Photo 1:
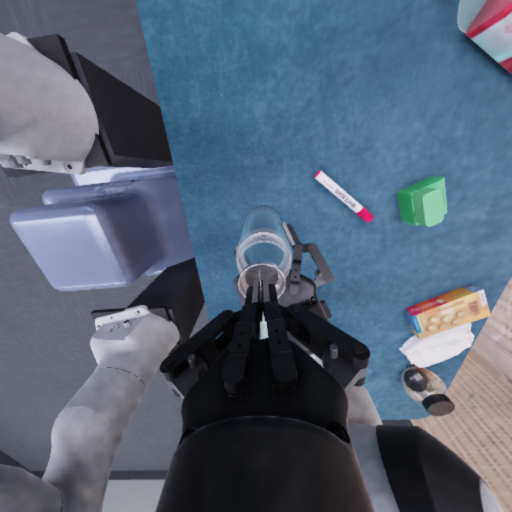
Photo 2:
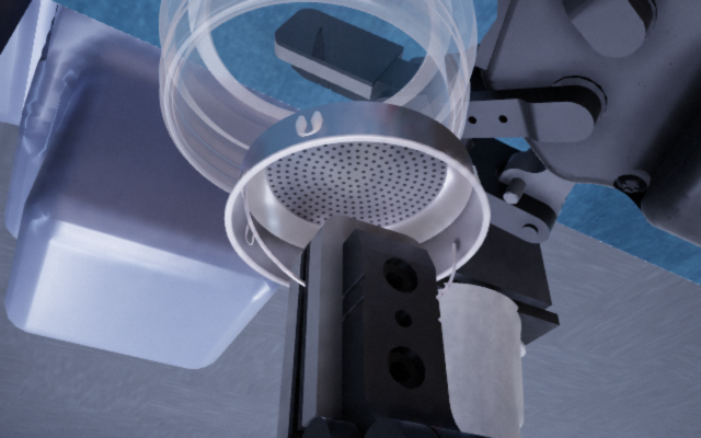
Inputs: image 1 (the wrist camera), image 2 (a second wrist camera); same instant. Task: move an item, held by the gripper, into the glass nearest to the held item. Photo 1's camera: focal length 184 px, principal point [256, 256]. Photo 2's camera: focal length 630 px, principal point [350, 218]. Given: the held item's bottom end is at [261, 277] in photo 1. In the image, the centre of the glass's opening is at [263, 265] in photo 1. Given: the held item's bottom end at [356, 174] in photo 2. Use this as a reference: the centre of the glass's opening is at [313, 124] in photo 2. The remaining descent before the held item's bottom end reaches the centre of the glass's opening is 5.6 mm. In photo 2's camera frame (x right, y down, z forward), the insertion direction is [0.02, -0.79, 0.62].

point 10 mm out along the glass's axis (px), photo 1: [264, 269]
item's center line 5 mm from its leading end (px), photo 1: [261, 279]
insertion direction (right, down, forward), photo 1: [0.03, -0.41, 0.91]
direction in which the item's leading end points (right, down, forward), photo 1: [0.01, -0.44, 0.90]
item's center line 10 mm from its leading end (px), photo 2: [356, 212]
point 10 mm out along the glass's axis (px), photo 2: [311, 160]
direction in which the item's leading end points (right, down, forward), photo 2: [-0.01, -0.79, 0.62]
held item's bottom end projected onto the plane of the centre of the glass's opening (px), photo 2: [356, 155]
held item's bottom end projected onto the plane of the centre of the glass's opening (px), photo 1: [261, 274]
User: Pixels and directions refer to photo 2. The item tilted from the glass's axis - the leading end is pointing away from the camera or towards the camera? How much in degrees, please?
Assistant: away, 0.1°
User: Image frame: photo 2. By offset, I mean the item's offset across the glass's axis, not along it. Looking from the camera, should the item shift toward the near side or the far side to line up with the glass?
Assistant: Near side
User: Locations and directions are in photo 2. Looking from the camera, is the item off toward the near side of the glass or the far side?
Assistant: Far side
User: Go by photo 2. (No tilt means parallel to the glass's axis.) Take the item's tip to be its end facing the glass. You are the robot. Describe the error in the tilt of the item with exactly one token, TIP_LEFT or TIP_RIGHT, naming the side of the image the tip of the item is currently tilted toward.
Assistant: TIP_LEFT
